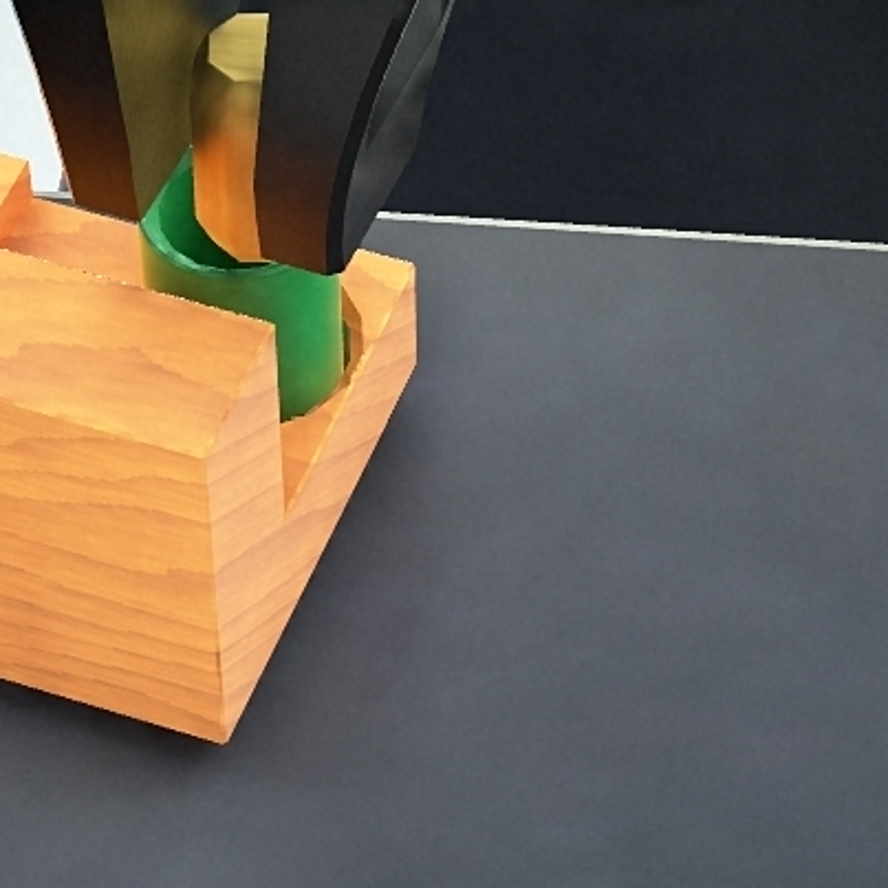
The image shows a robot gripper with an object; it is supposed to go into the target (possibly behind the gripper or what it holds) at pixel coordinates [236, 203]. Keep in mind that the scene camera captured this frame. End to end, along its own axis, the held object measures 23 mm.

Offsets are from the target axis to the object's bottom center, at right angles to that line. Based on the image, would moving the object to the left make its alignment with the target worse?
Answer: No
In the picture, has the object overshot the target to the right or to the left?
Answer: It has overshot to the right.
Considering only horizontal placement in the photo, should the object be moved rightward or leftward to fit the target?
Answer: It should be moved leftward.
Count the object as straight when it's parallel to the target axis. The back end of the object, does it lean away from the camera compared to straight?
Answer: No
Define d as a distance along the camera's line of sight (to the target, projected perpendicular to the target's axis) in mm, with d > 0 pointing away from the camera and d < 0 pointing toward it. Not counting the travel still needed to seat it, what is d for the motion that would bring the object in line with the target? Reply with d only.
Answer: 5.7
